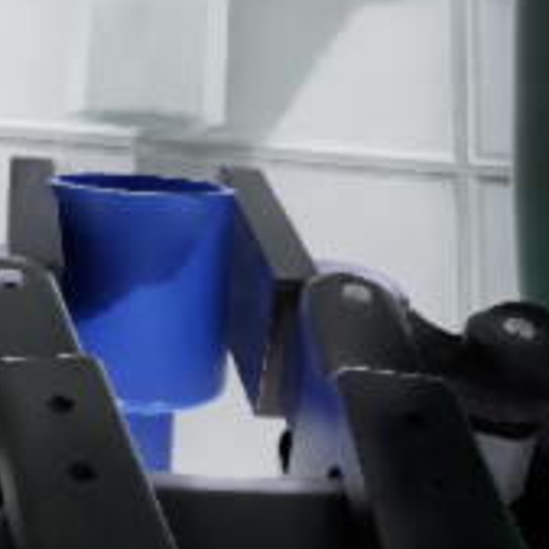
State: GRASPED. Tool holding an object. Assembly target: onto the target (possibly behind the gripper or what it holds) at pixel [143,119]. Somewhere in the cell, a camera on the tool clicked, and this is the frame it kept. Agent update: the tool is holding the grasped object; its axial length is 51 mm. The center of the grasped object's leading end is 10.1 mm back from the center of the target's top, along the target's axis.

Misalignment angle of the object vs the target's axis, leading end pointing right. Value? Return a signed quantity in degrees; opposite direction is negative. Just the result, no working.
-1

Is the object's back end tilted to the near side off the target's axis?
no

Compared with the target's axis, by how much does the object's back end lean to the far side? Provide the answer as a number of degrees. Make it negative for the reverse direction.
11

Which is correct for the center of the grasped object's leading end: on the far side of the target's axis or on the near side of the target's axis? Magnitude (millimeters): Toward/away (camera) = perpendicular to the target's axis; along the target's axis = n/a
Can't tell exactly from this view: somewhere between 10.0 mm to the near side and 5.0 mm to the far side. A closer look or another angle would help.
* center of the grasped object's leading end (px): [139, 182]
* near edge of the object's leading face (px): [139, 193]
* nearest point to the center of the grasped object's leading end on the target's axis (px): [139, 182]
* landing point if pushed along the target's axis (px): [143, 119]
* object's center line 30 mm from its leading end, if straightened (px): [127, 384]
